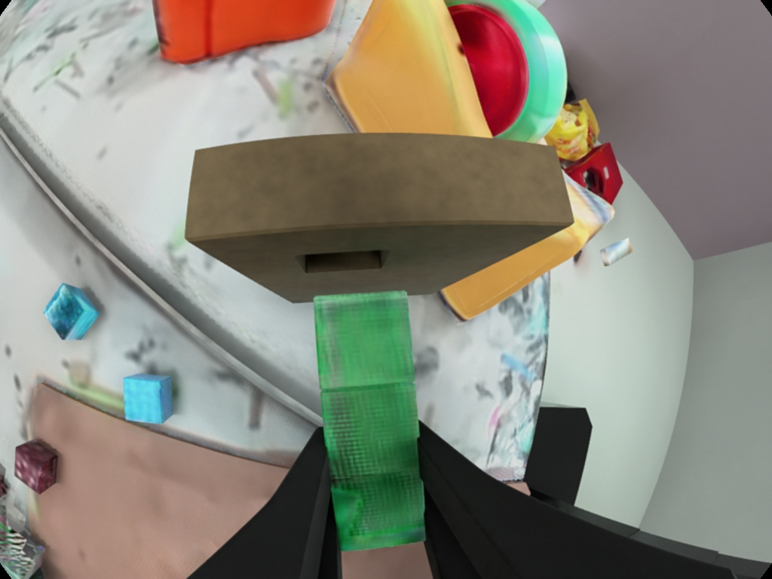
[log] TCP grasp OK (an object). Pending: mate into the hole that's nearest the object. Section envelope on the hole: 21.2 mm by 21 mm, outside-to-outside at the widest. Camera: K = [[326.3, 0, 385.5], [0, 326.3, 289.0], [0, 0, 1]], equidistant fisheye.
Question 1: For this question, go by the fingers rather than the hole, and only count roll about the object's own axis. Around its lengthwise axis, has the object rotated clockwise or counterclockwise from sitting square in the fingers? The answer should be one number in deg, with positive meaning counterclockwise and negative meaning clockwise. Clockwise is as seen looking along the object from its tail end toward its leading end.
-1
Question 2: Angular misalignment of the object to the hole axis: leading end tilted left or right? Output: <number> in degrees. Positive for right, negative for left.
0
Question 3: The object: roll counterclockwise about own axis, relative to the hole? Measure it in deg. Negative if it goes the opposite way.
-1
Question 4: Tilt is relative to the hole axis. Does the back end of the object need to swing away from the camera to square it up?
Yes
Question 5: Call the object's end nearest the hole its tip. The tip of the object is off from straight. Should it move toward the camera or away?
toward
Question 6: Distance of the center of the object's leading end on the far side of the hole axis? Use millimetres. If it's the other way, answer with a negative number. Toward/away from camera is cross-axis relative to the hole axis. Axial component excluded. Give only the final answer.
0.2
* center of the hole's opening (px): (343, 262)
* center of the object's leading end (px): (358, 300)
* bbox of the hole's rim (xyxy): [293, 249, 391, 273]
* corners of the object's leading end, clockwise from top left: (313, 295), (407, 289), (393, 303), (319, 308)
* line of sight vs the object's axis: 81°
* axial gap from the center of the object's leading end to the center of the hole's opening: 9.4 mm
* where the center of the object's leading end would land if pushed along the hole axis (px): (355, 262)
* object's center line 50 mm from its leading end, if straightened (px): (375, 492)
